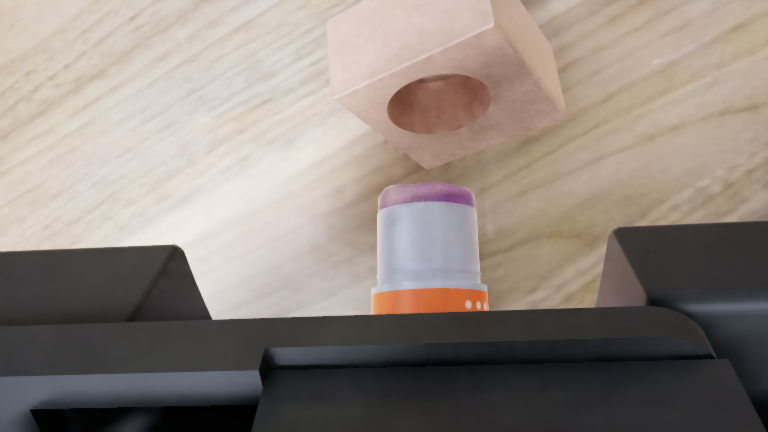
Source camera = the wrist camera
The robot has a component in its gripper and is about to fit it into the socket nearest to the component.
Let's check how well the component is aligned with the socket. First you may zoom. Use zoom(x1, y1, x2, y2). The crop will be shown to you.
zoom(250, 0, 610, 360)
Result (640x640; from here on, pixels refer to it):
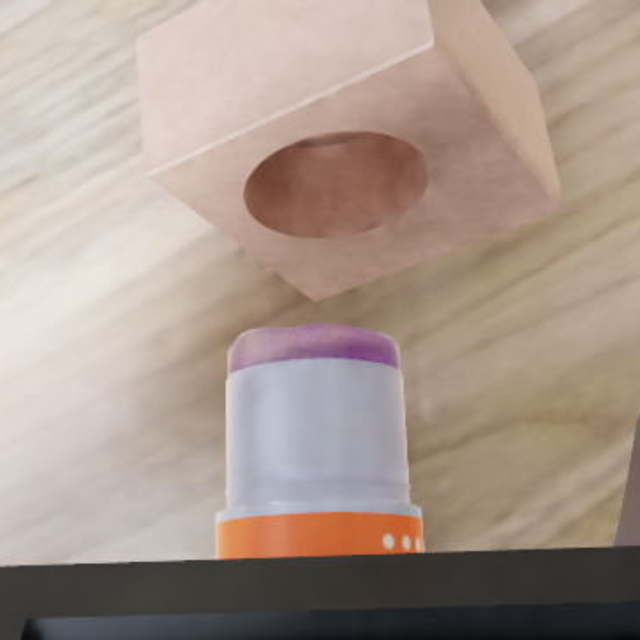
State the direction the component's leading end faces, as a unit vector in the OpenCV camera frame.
[-0.02, -0.98, 0.22]
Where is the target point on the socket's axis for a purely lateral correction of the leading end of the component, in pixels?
(357, 335)
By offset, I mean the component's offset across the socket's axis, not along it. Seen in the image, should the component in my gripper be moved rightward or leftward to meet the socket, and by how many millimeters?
Rightward, 6.3 mm
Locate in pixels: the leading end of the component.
(311, 338)
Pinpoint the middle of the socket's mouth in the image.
(336, 188)
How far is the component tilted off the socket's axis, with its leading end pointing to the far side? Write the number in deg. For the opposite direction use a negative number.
-12
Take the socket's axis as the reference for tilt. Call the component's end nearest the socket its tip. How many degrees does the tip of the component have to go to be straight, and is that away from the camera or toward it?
12°, away from the camera
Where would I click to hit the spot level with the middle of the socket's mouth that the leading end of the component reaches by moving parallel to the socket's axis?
(293, 191)
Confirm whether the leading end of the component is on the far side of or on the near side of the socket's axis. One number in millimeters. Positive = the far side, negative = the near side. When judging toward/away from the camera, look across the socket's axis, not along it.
-0.8
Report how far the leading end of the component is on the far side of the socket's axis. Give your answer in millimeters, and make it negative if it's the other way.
-0.8
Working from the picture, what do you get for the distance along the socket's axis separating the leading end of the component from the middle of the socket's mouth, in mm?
24.4
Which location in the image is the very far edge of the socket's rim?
(341, 236)
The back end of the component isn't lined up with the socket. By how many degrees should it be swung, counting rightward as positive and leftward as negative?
+5°
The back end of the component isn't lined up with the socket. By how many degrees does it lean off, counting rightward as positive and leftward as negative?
-5°
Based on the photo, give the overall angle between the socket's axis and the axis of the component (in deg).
13
